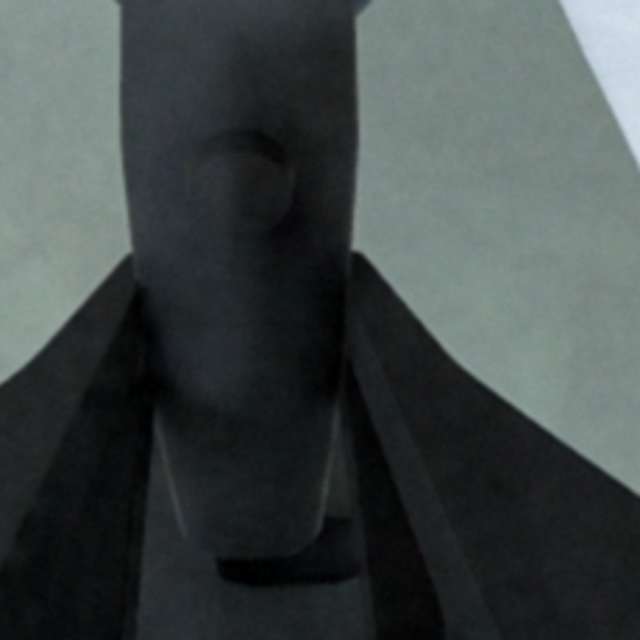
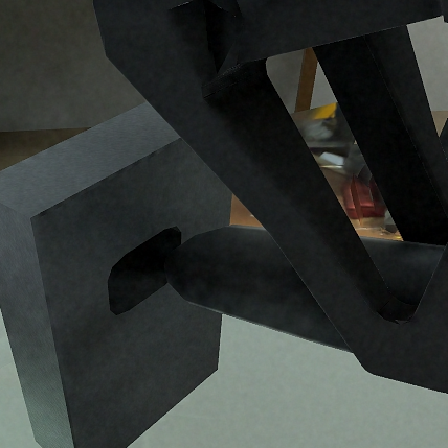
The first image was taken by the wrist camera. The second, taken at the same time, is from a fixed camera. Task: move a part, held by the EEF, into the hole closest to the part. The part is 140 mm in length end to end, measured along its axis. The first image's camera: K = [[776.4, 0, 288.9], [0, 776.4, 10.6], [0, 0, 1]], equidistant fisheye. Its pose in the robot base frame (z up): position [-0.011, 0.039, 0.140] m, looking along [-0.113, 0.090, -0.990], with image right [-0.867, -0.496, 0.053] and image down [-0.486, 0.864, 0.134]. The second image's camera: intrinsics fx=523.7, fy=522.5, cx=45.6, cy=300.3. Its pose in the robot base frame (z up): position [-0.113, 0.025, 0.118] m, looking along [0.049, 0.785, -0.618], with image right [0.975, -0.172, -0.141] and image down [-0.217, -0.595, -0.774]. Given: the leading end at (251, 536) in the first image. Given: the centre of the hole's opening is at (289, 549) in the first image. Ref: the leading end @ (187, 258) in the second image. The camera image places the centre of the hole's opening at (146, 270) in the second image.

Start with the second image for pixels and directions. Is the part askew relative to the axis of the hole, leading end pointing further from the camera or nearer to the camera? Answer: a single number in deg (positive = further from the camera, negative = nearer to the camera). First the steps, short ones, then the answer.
If it were straight, the part would be seen about 60° from end-on
It's seen about 51° from end-on
Its back end leans 60 - 51 = 9° nearer to the camera, so its leading end points further from the camera
=> 9
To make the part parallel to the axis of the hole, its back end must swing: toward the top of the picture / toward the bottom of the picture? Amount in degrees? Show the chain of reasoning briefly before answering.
Leading end at (187, 258)
50 mm back along its center line: (387, 298)
If it were straight, that would be at (379, 344)
The difference has a component of 43.5 px toward the top of the picture
At about 5.06 px/mm, that's 43.5 / 5.06 = 8.6 mm
Its back end leans asin(8.6 / 50) = 10° that way, so its leading end points toward the bottom of the picture
=> 10° down
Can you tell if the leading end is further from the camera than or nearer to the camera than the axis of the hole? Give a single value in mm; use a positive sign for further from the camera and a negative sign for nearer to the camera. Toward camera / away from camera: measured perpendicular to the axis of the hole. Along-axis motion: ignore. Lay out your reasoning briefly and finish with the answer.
The second image: leading end at (187, 258), hole at (146, 270)
The first image: leading end at (251, 536), hole at (289, 549)
Let g be the gap along the axis, d the offset away from the second image's camera, and s the offset downward in the second image
s ≈ -7.7 mm
In the second image it looks 8.2 mm out along the axis: 0.83 g + 0.55 d + 0.02 s = 8.2
In the first image it looks -7.2 mm across the axis (right is positive): -0.77 d + 0.64 s = -7.2
Solving: g = 8.1 mm, d = 3.0 mm
=> 3.0
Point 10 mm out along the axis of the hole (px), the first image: (290, 516)
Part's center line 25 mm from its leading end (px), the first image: (248, 464)
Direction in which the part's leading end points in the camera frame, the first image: [-0.02, 0.93, 0.36]
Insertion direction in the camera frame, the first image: [-0.01, 0.99, 0.13]
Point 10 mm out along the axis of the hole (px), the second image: (174, 284)
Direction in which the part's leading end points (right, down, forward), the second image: [-0.58, -0.22, 0.79]
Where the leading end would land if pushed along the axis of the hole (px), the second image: (164, 248)
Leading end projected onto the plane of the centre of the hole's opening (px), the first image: (251, 563)
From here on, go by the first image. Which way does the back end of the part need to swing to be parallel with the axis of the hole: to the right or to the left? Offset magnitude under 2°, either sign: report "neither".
neither
